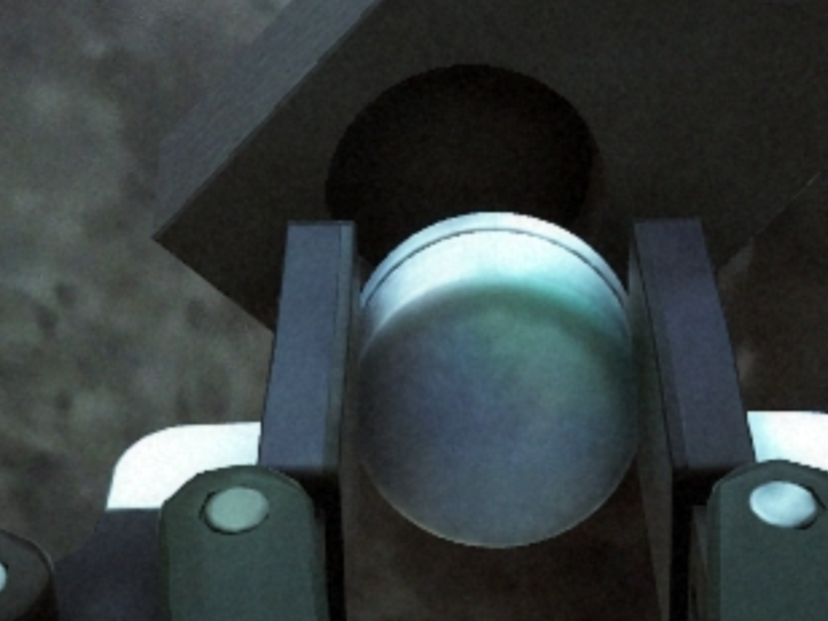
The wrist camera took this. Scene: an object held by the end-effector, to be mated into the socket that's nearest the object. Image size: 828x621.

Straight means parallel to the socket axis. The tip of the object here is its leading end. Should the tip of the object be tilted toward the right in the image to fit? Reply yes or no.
no

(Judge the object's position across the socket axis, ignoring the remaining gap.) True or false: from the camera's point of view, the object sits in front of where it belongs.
False

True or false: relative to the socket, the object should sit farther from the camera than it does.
False

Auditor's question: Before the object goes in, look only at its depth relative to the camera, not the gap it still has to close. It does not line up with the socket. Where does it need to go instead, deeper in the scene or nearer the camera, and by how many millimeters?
Nearer the camera, 10.4 mm

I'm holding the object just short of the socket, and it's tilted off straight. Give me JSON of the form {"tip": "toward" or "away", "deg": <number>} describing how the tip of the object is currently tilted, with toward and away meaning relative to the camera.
{"tip": "away", "deg": 7}

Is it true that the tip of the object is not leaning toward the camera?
Yes

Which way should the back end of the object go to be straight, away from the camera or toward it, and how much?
Away from the camera, 7 degrees.
